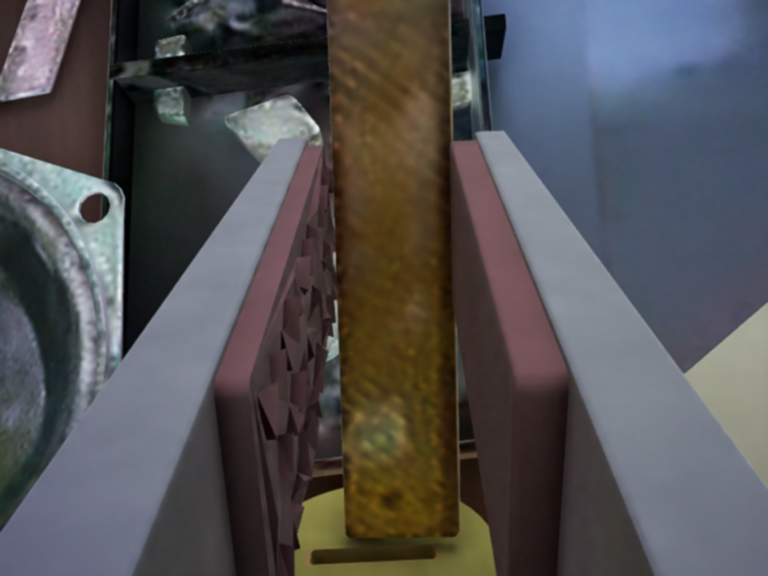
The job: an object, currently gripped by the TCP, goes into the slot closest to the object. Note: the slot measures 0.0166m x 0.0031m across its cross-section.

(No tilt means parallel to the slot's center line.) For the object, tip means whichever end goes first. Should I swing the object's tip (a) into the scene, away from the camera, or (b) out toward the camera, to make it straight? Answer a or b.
a
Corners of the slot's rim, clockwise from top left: x=311, y=549, x=434, y=543, x=436, y=558, x=309, y=564
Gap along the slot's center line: 0.9 mm
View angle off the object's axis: 59°
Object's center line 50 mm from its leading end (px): x=388, y=162
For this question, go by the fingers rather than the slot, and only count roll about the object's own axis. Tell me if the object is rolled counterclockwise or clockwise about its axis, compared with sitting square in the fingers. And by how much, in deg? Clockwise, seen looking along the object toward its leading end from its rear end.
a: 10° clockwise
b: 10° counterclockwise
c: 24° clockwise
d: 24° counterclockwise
a
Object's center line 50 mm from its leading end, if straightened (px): x=376, y=169
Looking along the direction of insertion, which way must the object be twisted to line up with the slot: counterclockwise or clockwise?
counterclockwise
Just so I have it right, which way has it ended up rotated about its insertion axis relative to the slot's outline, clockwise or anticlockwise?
Clockwise
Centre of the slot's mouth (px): x=372, y=554
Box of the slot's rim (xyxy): [309, 543, 436, 564]
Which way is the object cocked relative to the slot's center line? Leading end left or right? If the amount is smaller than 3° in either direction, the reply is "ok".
ok
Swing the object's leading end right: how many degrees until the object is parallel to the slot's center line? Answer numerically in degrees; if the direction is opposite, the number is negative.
2
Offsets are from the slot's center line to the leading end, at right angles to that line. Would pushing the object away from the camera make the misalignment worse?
Yes
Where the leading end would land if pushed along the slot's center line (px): x=401, y=544
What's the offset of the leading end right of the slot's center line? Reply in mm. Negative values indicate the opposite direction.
3.9
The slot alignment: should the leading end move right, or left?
Left
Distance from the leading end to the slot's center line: 4.2 mm
